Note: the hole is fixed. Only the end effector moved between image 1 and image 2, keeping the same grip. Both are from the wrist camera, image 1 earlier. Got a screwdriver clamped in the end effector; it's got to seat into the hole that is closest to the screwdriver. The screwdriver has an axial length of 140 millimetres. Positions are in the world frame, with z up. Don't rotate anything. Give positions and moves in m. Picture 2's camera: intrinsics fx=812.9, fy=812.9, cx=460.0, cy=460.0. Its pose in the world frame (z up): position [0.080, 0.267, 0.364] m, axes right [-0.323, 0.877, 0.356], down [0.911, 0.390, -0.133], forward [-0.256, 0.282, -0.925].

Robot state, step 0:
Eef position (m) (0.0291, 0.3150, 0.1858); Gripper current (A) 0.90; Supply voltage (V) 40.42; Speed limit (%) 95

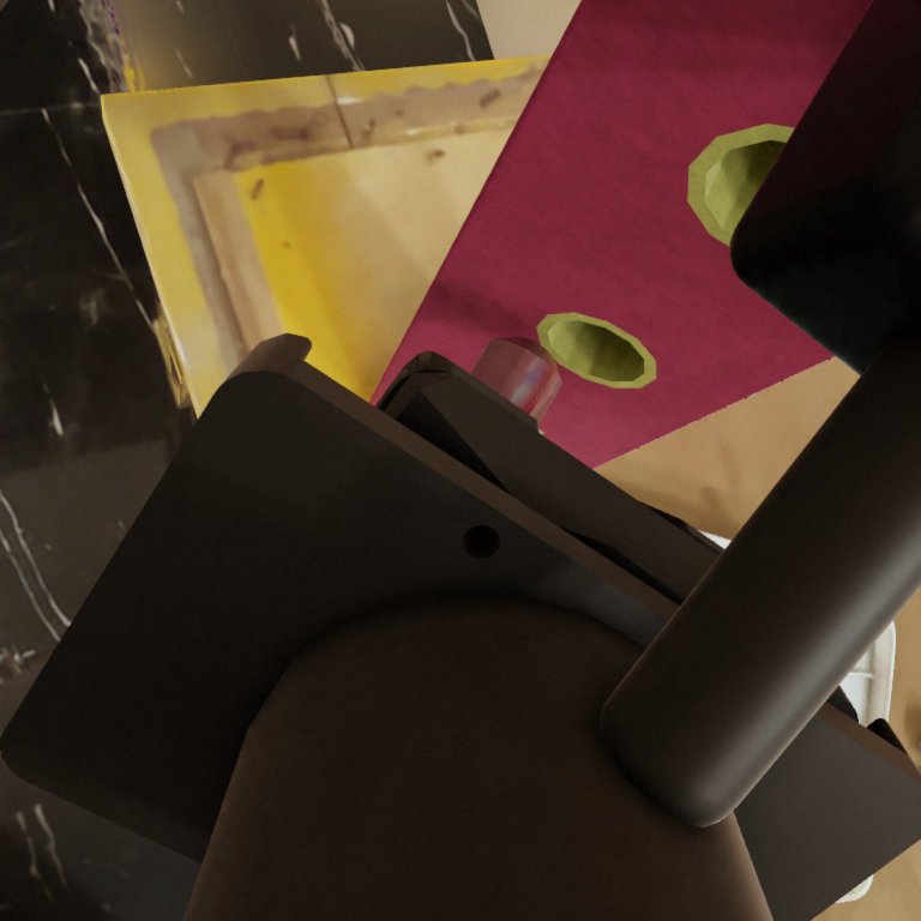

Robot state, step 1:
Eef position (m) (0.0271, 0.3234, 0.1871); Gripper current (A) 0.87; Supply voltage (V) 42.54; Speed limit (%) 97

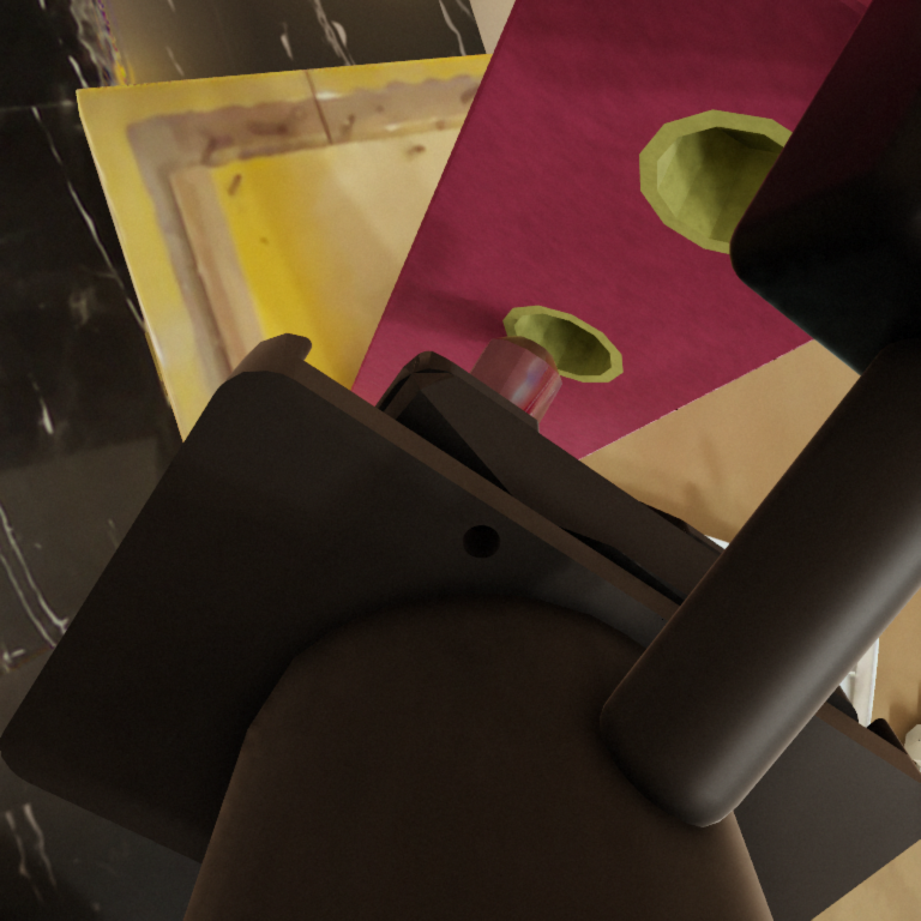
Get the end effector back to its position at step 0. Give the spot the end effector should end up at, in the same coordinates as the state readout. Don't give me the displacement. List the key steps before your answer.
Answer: Now at (0.0271, 0.3234, 0.1871)
Move by (0.0020, -0.0084, -0.0013)
x: 0.0271 + 0.0020 = 0.0291
y: 0.3234 - 0.0084 = 0.3150
z: 0.1871 - 0.0013 = 0.1858
Final answer: (0.0291, 0.3150, 0.1858)

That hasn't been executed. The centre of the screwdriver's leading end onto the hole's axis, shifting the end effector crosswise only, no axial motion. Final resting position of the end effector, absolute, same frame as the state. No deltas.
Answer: (0.0278, 0.3293, 0.1885)
